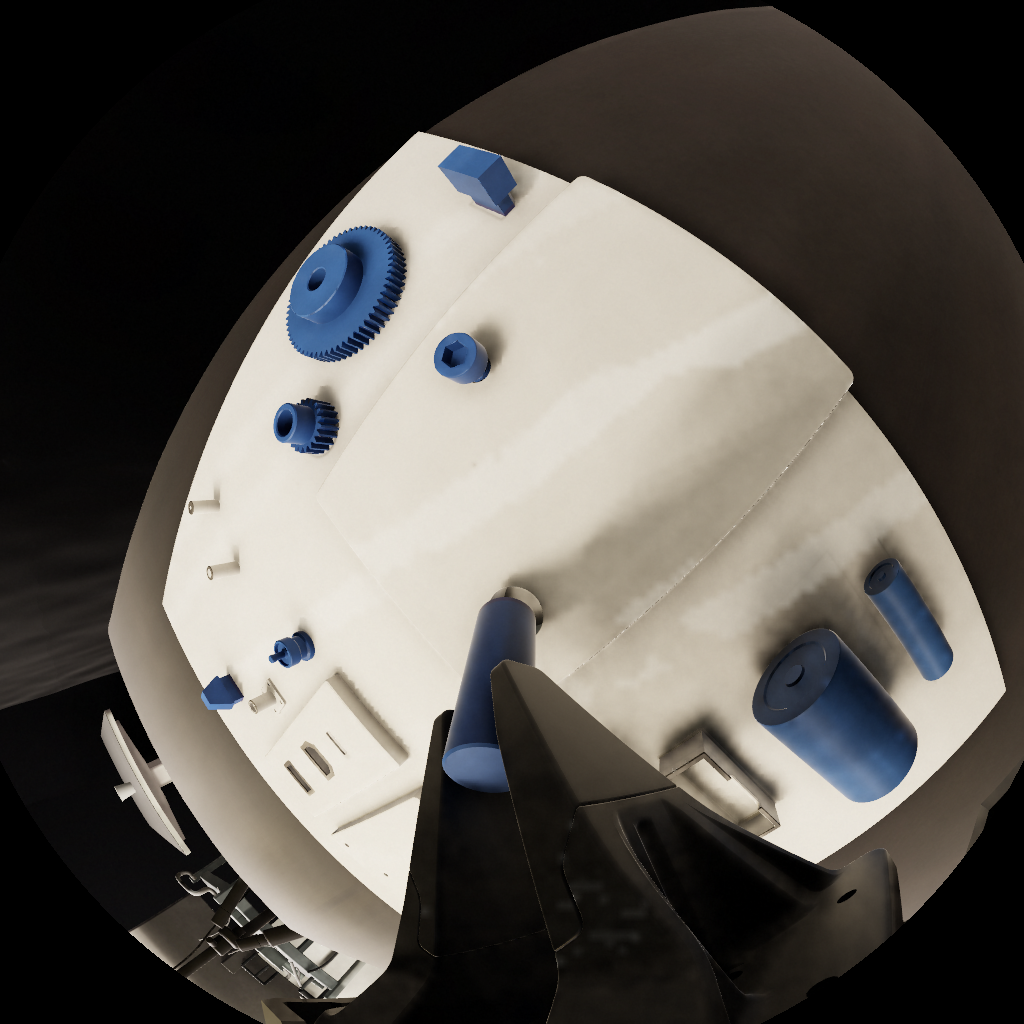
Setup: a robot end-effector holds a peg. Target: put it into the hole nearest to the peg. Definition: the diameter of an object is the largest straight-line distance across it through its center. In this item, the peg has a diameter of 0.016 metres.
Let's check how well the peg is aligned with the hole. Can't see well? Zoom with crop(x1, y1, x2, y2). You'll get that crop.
crop(300, 540, 630, 870)
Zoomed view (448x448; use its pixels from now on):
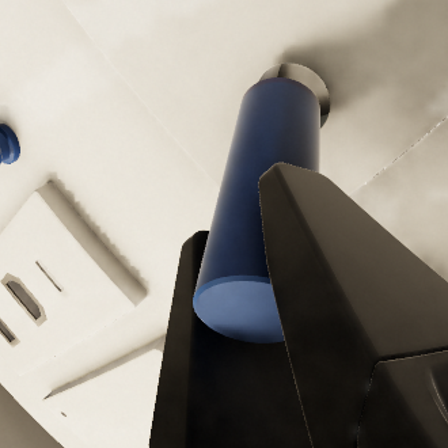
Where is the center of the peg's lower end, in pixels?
[280, 110]
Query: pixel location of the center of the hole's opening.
[291, 101]
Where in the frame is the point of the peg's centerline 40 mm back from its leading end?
[260, 263]
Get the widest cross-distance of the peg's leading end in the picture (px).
80 px
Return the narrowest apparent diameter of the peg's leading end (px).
65 px
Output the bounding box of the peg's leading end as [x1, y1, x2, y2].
[240, 76, 320, 141]
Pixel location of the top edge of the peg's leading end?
[279, 76]
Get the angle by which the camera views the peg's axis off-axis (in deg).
34°
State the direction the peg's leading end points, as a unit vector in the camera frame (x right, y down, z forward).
[0.06, -0.31, 0.95]
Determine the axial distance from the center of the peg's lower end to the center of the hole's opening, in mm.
7.1 mm
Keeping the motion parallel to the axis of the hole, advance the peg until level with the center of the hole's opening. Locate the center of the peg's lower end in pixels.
[291, 99]
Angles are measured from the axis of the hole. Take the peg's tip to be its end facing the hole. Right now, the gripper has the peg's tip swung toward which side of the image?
Left
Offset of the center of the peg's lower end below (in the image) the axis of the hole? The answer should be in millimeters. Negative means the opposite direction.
-0.4
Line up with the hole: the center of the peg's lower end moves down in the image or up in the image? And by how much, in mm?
down, 0.4 mm
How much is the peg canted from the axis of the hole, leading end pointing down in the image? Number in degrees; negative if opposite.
-14
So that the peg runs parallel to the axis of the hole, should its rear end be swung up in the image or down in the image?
up
